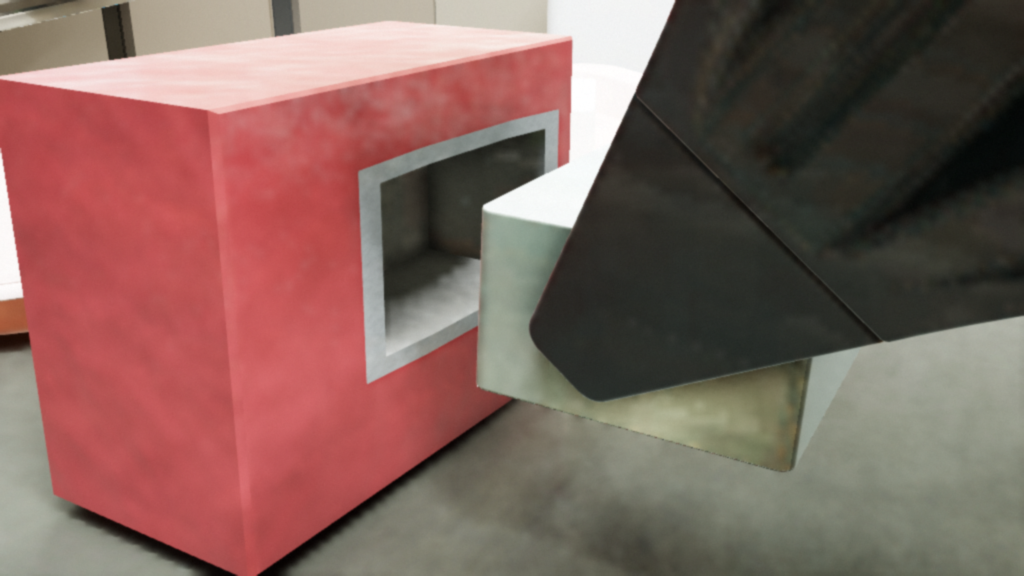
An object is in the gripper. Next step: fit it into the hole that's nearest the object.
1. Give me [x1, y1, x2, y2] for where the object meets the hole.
[270, 20, 760, 510]
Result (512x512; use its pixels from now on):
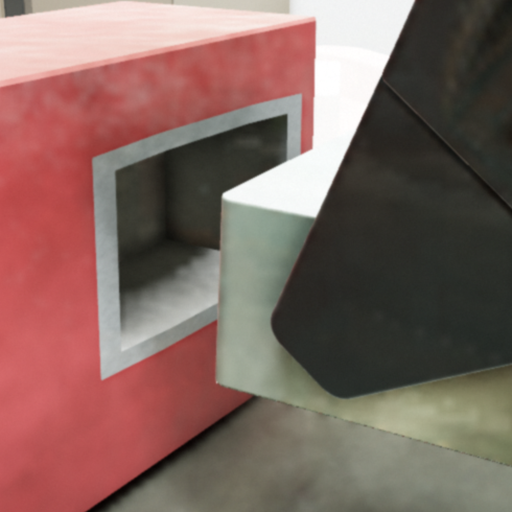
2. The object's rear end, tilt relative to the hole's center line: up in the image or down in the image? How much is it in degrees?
down, 0.7 deg
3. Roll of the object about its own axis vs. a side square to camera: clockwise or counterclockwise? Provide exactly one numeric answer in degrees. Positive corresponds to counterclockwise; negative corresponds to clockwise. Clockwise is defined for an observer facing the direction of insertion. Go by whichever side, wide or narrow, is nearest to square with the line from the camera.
21.1
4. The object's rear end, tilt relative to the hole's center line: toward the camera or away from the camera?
away
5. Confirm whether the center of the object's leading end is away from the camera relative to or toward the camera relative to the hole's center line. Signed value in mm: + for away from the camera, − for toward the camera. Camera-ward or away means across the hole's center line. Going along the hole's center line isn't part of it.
-8
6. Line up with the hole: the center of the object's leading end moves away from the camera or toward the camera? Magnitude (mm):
away, 8 mm
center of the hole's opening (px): x=211, y=223
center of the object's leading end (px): x=289, y=243
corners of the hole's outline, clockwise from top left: x=115, y=167, x=287, y=110, x=284, y=266, x=121, y=354
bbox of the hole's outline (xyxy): [115, 110, 287, 354]
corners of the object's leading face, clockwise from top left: x=215, y=196, x=356, y=126, x=344, y=278, x=209, y=382
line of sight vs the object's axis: 66.9 deg
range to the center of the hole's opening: 15.3 cm
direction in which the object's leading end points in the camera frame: [-0.89, -0.20, 0.41]
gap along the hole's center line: 17 mm
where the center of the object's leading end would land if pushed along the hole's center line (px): x=175, y=220
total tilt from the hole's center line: 5.3 deg
